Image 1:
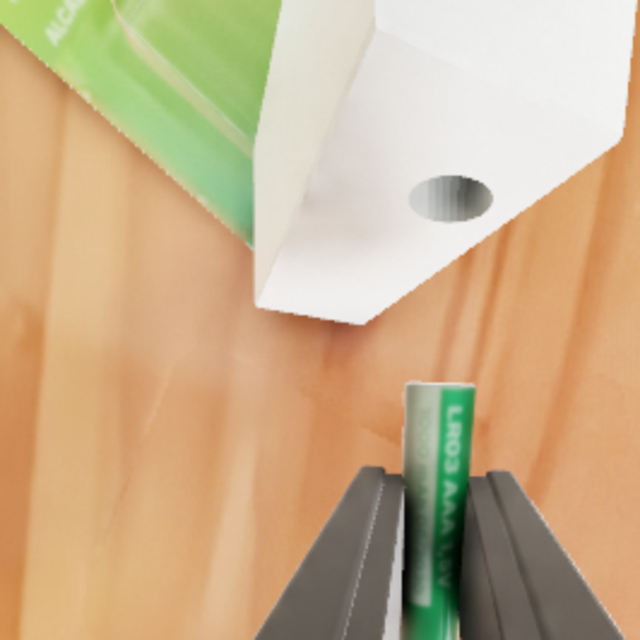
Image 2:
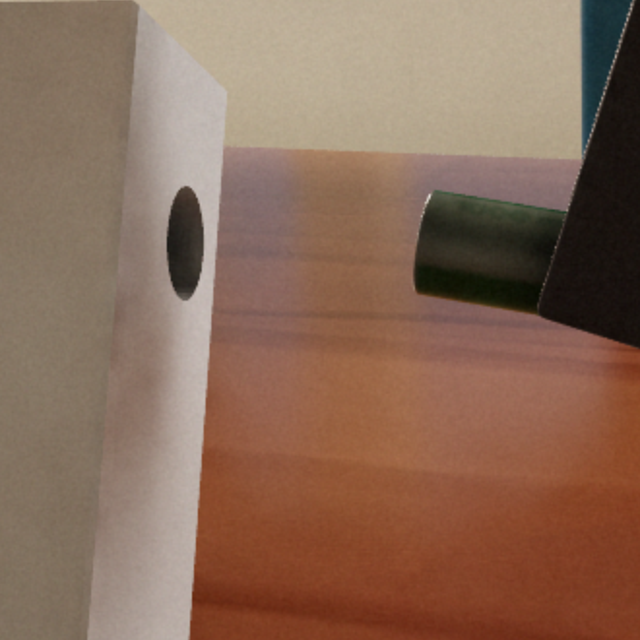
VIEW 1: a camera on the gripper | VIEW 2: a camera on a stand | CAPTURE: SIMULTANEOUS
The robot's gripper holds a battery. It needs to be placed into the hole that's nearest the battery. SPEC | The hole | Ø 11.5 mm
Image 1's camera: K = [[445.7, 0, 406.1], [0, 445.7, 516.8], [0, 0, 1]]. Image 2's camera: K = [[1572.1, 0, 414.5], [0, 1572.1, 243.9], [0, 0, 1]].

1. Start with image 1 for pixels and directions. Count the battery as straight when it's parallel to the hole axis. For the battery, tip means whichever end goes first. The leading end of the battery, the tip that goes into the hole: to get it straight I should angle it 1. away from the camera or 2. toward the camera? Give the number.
1
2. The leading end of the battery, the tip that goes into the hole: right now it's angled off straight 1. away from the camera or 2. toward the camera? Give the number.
2
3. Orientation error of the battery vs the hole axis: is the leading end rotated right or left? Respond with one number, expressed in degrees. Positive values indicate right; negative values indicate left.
0
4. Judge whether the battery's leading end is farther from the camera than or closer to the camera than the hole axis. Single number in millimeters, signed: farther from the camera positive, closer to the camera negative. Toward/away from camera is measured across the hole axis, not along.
0
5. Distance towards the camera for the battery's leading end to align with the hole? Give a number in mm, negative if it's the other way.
0
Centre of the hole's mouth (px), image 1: (450, 201)
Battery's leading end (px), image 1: (440, 383)
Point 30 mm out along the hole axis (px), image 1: (438, 424)
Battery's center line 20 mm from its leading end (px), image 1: (433, 516)
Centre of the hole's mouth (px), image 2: (186, 243)
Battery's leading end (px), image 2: (422, 241)
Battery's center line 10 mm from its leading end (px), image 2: (523, 258)
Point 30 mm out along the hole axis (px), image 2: (481, 246)
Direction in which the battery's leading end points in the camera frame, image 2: [-0.98, -0.17, 0.12]
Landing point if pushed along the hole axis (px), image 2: (185, 238)
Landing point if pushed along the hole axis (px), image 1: (450, 199)
